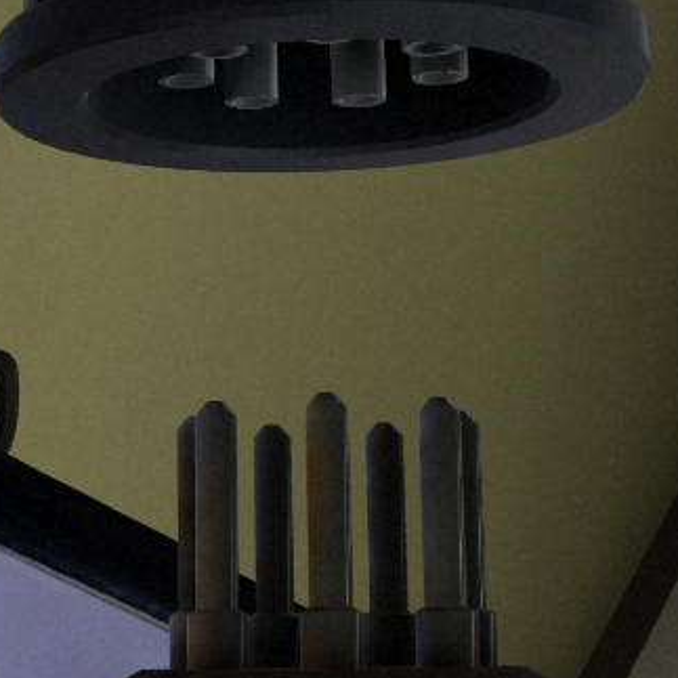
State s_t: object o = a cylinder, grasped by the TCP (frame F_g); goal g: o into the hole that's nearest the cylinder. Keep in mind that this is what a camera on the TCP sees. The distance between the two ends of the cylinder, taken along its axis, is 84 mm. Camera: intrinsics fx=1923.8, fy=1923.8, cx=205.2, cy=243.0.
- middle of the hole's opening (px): (317, 104)
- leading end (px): (327, 410)
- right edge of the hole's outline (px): (551, 95)
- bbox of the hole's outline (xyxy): [87, 41, 552, 154]
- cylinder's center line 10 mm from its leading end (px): (332, 638)
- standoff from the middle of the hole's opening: 14.1 mm
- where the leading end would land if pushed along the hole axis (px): (317, 104)
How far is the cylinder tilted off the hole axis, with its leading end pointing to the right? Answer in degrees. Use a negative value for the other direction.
1
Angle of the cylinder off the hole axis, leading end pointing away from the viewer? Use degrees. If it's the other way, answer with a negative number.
2
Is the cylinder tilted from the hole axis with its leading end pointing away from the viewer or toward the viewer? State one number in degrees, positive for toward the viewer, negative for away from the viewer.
-2
